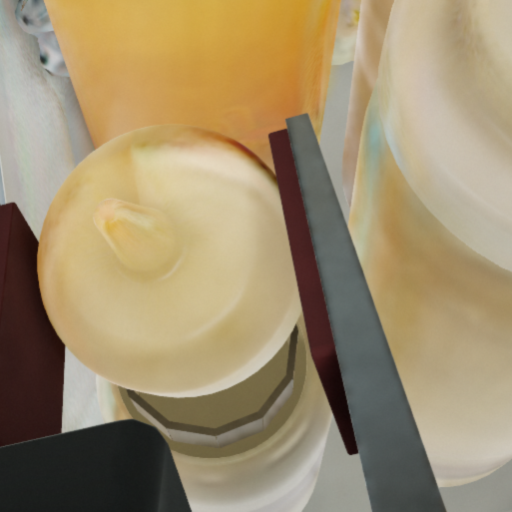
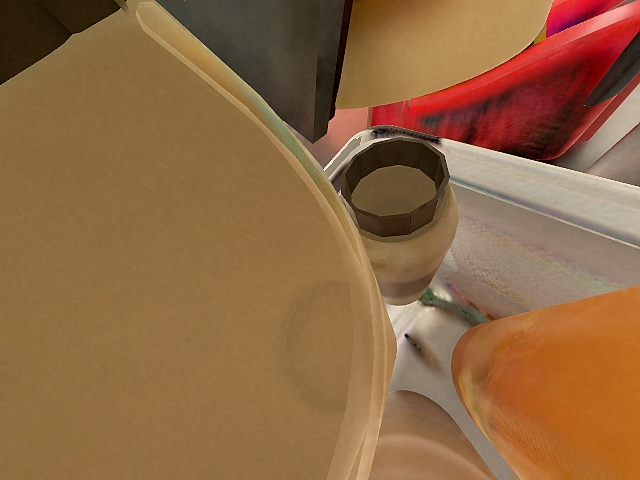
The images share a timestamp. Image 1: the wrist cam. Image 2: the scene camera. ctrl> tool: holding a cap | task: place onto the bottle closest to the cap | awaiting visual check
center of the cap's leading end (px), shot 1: (183, 266)
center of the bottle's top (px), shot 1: (205, 340)
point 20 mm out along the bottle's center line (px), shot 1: (197, 310)
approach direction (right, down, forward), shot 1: [0.12, 0.46, 0.88]
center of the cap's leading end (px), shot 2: (399, 61)
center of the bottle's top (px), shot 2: (390, 175)
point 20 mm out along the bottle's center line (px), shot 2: (387, 125)
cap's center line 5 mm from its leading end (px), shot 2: (399, 28)
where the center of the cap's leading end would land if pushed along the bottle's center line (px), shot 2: (398, 177)
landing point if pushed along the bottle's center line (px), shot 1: (199, 325)
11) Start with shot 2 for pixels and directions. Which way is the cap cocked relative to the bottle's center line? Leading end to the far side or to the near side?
near side
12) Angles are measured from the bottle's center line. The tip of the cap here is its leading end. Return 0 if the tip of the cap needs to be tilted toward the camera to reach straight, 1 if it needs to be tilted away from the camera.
1
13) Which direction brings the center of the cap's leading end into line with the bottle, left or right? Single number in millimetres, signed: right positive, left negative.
-3
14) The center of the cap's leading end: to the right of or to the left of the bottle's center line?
right
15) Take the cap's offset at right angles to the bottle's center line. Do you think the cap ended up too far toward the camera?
Yes
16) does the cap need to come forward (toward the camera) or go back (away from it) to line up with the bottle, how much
back, 1 mm
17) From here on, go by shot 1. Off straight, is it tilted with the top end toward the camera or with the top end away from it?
Top toward
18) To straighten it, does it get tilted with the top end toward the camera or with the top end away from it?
Top away
